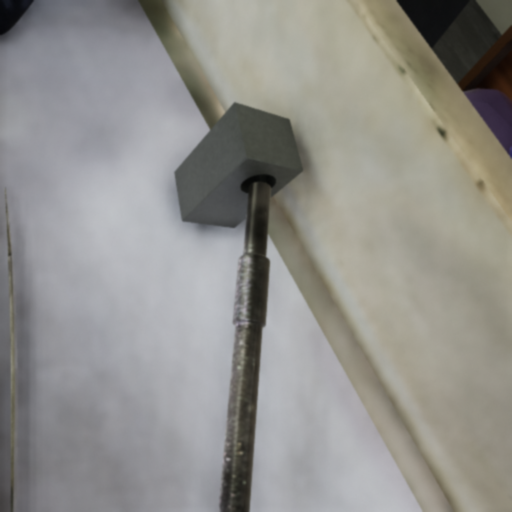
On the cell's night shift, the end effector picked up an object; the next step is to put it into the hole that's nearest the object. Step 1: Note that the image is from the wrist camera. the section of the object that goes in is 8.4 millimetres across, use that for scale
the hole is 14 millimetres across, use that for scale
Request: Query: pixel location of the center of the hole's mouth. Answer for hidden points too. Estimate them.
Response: (258, 184)

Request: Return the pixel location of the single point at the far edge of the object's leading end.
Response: (261, 192)

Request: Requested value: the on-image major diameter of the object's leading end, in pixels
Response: 22

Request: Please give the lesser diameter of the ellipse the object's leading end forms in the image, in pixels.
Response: 11

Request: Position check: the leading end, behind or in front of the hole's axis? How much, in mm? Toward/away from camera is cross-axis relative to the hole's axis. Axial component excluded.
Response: 3 mm in front

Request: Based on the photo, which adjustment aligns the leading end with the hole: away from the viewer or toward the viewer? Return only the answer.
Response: Away

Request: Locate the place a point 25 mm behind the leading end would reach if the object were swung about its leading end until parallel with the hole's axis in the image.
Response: (273, 246)

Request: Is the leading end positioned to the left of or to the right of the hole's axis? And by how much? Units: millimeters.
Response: 0 mm

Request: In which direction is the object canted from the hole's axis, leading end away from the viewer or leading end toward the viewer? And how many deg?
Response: 3° away

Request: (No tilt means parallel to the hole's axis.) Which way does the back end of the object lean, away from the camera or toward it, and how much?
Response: Toward the camera, 3 degrees.

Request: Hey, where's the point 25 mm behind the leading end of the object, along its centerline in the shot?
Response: (255, 247)

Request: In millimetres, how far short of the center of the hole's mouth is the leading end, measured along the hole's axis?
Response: 3 mm

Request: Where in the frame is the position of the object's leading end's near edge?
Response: (258, 181)

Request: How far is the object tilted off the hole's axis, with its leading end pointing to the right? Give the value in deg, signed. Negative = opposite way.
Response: 15

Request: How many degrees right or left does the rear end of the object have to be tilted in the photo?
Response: 15° right.

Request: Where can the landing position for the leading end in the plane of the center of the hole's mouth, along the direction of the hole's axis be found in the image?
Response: (258, 180)

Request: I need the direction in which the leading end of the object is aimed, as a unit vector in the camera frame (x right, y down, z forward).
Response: [0.07, -0.92, 0.39]

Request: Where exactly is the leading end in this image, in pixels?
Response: (260, 187)

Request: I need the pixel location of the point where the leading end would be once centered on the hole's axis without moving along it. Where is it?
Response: (259, 191)

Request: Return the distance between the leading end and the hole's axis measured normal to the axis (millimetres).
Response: 3
